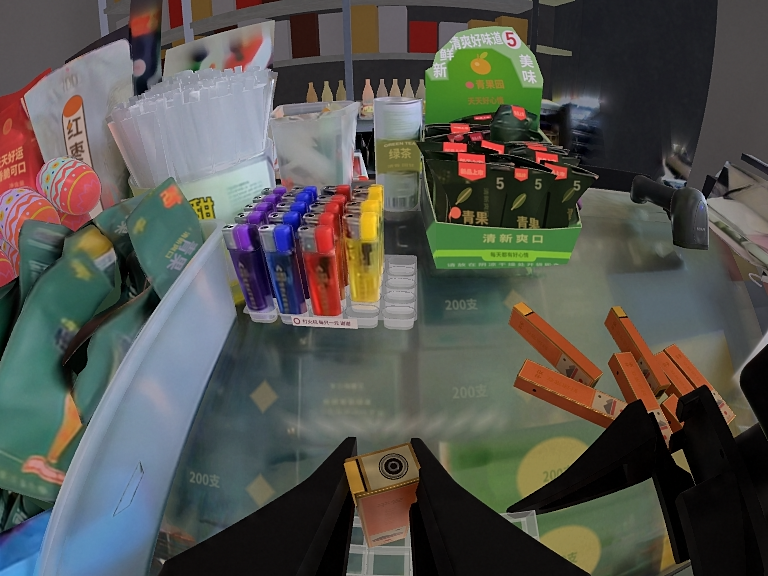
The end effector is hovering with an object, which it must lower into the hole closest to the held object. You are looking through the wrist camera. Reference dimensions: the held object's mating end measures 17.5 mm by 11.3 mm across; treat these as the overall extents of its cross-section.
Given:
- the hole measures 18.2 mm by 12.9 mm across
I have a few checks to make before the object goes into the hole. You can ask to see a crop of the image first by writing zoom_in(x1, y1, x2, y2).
zoom_in(330, 466, 440, 576)
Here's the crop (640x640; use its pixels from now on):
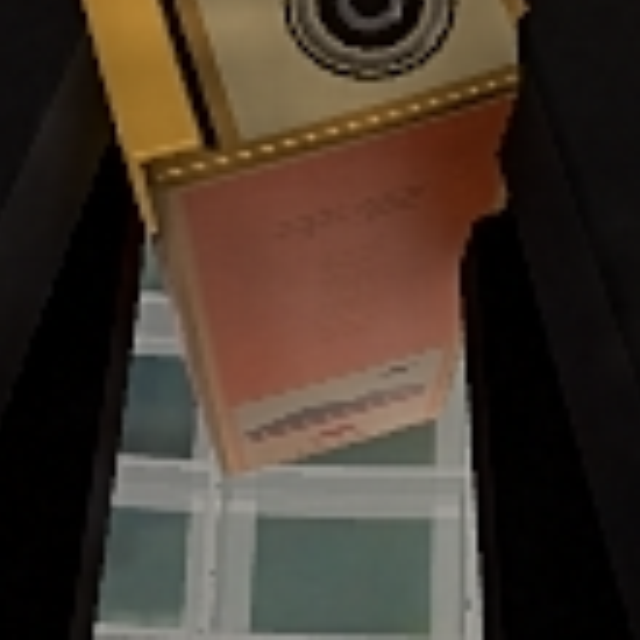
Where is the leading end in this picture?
[312, 384]
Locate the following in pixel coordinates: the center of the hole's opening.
[347, 389]
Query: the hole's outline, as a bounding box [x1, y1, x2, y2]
[223, 310, 467, 466]
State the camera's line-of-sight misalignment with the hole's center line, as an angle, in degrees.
12
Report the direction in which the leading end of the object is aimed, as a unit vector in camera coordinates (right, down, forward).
[0.00, 0.78, 0.63]
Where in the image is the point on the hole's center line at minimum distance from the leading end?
[347, 387]
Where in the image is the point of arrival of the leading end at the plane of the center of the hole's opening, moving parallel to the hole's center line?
[312, 386]
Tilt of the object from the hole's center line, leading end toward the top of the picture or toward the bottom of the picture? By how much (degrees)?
1 degree up
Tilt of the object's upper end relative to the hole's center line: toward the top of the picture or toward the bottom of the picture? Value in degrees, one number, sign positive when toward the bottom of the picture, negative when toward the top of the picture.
1
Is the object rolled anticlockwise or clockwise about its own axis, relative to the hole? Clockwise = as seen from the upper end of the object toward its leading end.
Anticlockwise
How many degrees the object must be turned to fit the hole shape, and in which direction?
19° clockwise
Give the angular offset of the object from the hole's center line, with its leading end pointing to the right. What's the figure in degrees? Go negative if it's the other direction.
-1
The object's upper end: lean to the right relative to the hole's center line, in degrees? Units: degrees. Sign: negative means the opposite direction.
1
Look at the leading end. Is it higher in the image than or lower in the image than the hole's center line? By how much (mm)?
0.3 mm higher
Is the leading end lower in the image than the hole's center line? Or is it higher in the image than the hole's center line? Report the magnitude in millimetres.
0.3 mm higher
